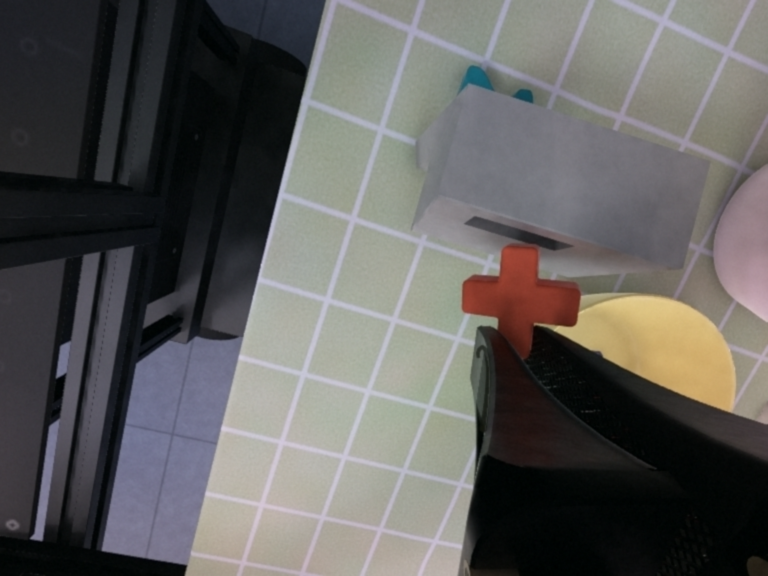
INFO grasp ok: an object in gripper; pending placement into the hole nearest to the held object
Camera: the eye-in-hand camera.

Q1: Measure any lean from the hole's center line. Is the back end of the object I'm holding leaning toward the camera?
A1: No.
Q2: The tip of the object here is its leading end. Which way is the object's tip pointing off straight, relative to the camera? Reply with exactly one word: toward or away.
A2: toward
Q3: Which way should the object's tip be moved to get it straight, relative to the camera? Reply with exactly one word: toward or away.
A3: away
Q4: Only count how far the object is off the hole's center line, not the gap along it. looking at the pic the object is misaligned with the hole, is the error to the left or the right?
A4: to the right
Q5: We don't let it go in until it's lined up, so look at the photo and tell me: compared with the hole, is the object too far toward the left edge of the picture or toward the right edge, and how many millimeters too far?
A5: Toward the right edge, 2.1 mm
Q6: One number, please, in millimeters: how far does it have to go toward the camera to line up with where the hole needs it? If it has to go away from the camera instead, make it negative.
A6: -4.6 mm
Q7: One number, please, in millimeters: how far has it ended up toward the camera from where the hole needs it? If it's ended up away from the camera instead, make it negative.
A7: +4.6 mm
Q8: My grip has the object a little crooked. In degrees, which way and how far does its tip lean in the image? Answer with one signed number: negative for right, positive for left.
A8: 11°
